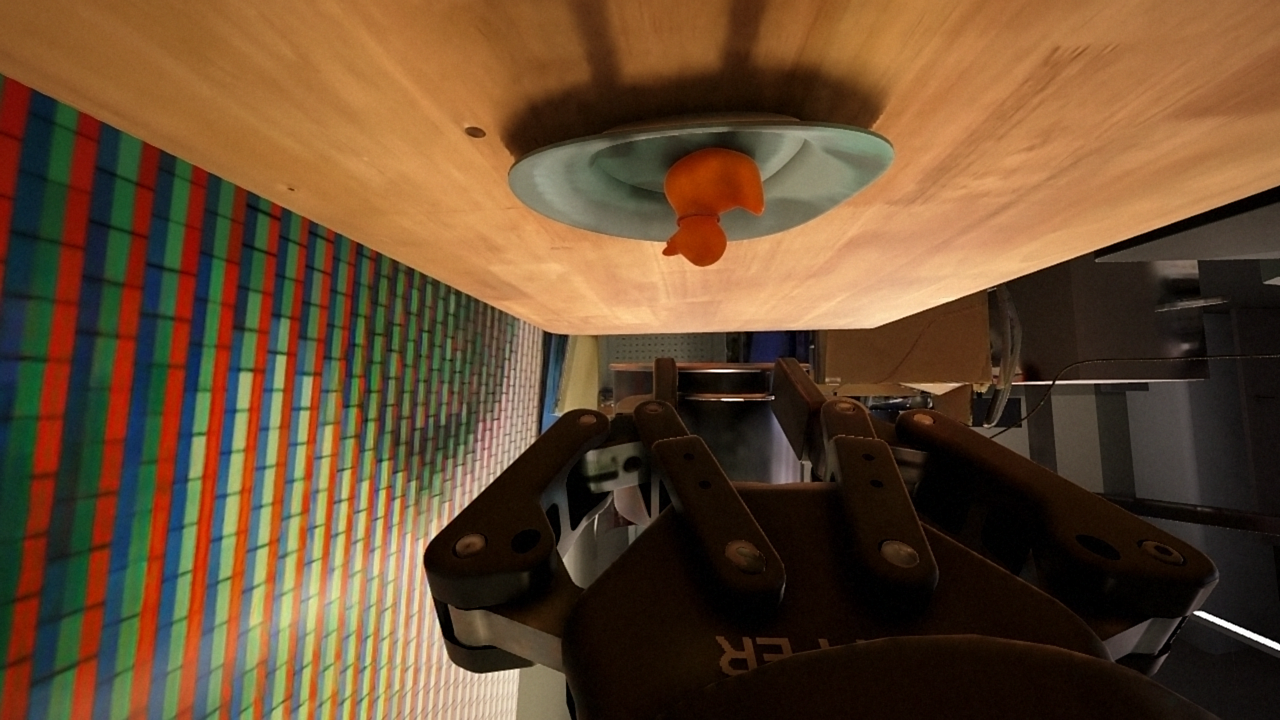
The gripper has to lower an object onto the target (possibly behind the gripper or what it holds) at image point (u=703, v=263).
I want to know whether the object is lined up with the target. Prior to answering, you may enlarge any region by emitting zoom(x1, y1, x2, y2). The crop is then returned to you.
zoom(580, 210, 870, 500)
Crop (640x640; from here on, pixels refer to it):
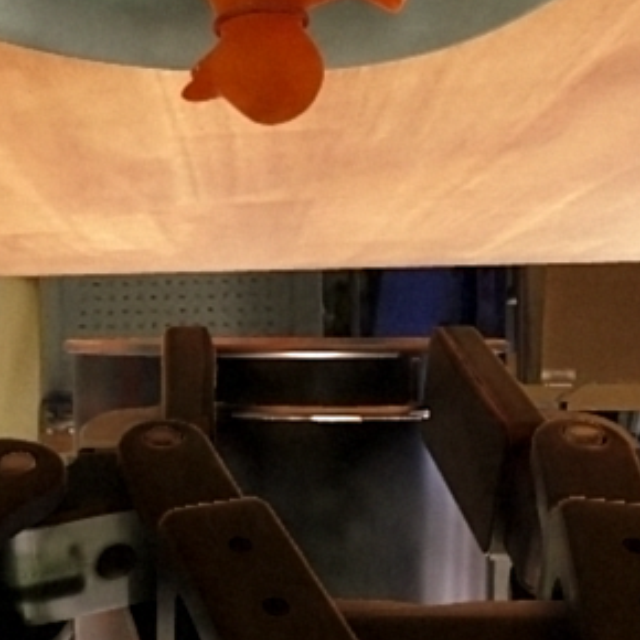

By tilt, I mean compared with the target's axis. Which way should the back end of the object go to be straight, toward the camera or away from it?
Toward the camera, by 5°.

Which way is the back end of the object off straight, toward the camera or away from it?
Away from the camera, by 5°.

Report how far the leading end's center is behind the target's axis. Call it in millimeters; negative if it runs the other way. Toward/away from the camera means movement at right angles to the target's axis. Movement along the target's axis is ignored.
2

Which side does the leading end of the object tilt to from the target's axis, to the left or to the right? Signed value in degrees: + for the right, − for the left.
1

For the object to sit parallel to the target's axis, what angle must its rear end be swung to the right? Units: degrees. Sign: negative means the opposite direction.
1
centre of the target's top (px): (272, 118)
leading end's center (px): (278, 339)
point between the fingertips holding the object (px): (313, 374)
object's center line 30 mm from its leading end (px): (278, 474)
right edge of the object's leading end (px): (505, 338)
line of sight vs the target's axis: 74 degrees
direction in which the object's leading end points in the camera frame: [-0.01, -1.00, 0.00]
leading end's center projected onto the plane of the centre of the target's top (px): (273, 119)
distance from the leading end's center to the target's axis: 2 mm
